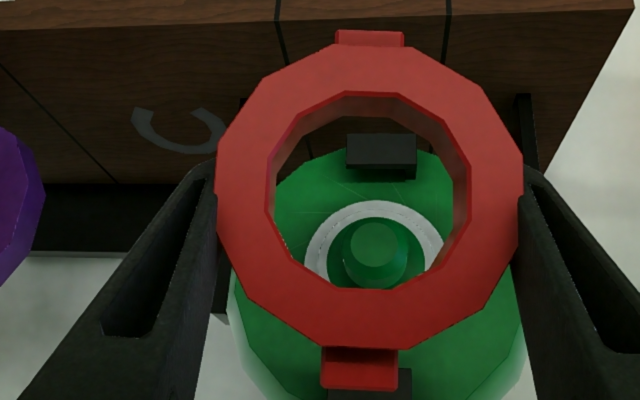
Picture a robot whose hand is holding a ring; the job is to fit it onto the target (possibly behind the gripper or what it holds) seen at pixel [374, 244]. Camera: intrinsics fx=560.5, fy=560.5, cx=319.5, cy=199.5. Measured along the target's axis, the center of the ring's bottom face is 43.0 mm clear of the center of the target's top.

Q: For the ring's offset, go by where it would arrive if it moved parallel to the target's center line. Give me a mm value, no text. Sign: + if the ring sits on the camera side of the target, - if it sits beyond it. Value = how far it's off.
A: 5.5
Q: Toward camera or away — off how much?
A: 5.5 mm toward the camera.
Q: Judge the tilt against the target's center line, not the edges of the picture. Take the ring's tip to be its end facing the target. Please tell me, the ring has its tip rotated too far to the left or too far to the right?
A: Too far to the left.
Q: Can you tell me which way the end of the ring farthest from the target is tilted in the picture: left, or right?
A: Right
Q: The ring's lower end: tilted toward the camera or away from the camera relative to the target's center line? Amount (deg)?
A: Away, 13.8°
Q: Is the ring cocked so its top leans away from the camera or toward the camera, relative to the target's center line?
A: Toward
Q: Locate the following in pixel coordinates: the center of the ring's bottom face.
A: [363, 201]
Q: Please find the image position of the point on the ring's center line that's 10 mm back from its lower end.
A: [366, 192]
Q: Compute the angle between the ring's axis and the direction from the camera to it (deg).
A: 11.6°
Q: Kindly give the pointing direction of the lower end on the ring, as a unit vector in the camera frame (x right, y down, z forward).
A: [0.01, 0.19, 0.98]
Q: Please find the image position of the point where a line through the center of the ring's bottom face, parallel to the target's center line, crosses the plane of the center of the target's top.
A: [369, 262]
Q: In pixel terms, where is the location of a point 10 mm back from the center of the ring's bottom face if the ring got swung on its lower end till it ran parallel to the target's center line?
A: [361, 182]
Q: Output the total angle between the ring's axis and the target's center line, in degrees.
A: 14.7°
